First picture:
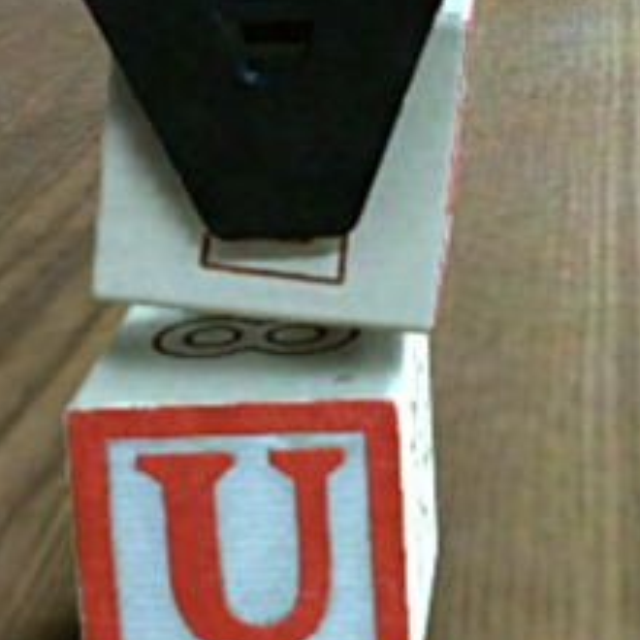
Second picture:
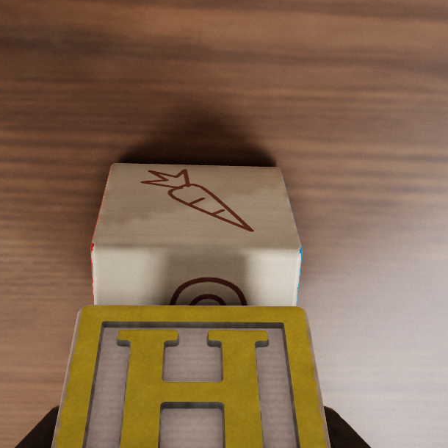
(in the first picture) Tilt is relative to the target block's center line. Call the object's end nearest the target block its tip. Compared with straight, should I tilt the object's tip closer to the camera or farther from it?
Closer to the camera.
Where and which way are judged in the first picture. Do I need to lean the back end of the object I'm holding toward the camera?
No.
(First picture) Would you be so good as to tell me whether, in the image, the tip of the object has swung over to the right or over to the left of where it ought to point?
It has swung 8.5° over to the left.
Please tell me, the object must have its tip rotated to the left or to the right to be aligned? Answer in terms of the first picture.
To the right.
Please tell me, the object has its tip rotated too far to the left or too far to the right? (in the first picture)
Too far to the left.
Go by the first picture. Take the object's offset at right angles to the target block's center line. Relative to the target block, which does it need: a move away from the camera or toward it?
away
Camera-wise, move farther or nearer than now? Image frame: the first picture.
Farther
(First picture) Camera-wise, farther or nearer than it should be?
Nearer
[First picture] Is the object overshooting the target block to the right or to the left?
right
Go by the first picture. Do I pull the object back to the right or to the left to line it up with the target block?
left
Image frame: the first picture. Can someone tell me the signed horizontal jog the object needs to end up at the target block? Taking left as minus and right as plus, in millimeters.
-2.8 mm
